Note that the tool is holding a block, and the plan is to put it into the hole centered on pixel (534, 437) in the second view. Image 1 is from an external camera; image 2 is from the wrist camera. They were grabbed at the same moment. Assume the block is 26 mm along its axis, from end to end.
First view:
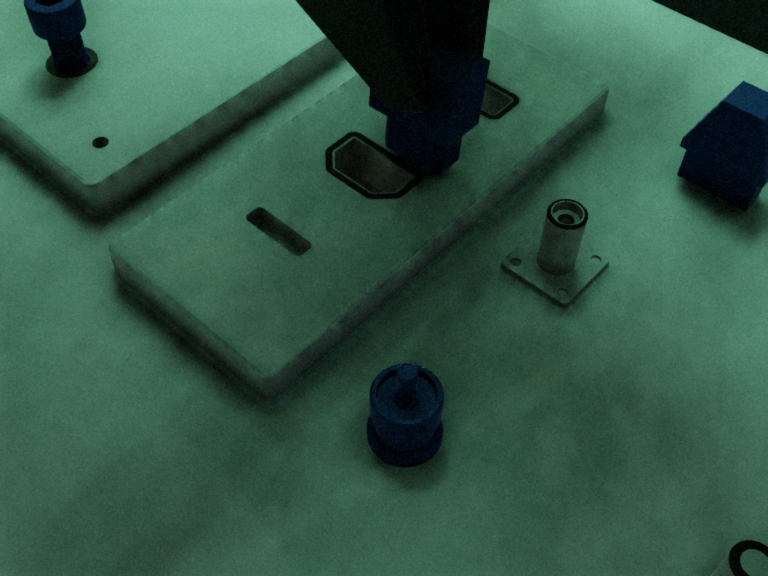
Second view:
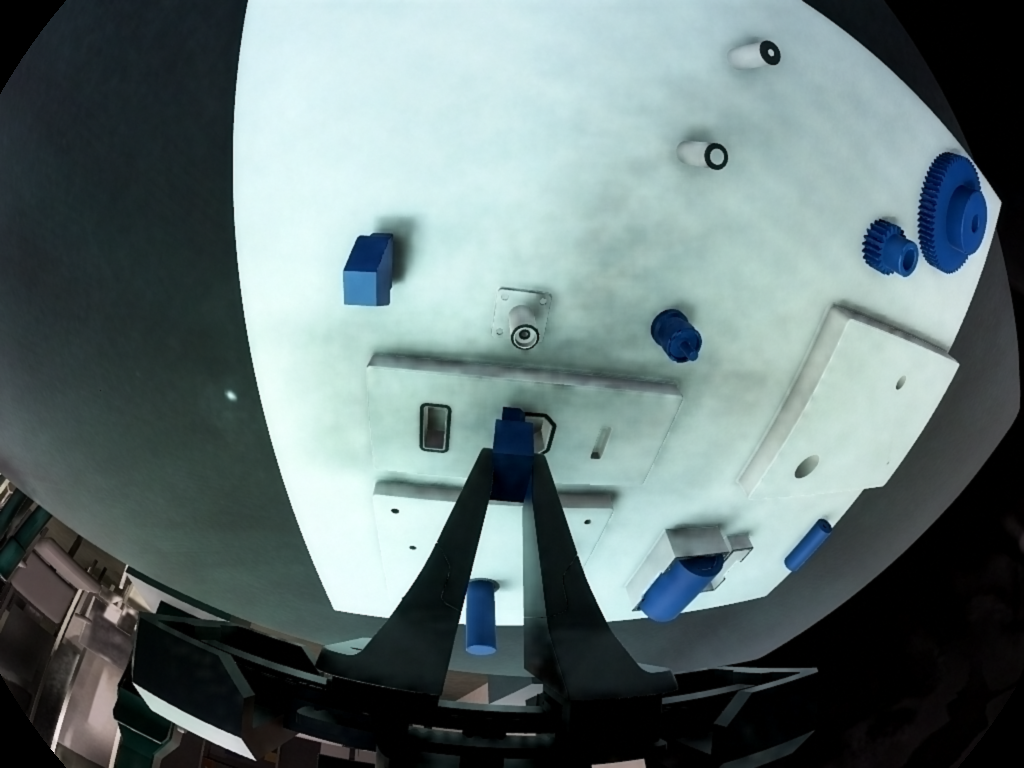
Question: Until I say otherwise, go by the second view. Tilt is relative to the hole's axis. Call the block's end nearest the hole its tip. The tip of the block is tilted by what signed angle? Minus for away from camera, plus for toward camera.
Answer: -2°

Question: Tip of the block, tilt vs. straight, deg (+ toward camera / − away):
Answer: -2°

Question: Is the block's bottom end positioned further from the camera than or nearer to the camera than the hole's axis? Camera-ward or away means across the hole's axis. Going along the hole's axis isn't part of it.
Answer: Nearer

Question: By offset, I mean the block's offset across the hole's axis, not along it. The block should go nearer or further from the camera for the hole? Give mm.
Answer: Further, 8.7 mm.

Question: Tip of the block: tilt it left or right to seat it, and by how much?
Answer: Left by 5°

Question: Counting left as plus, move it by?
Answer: -7.8 mm

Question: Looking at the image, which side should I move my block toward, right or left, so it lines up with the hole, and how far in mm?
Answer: Right, 7.8 mm
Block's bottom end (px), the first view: [418, 151]
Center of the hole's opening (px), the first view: [368, 168]
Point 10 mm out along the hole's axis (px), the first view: [368, 134]
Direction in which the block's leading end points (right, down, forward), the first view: [-0.07, 0.66, 0.75]
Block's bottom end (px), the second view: [512, 426]
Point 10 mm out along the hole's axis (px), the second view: [537, 455]
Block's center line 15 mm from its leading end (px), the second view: [510, 454]
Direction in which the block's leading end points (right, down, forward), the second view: [0.02, -0.54, 0.84]
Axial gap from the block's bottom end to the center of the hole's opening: 2.6 mm
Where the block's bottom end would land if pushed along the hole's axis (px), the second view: [511, 422]
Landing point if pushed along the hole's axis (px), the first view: [418, 159]

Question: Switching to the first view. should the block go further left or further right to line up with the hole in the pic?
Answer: further left

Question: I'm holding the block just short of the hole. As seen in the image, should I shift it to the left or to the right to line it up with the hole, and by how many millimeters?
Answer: To the left, 11.2 mm
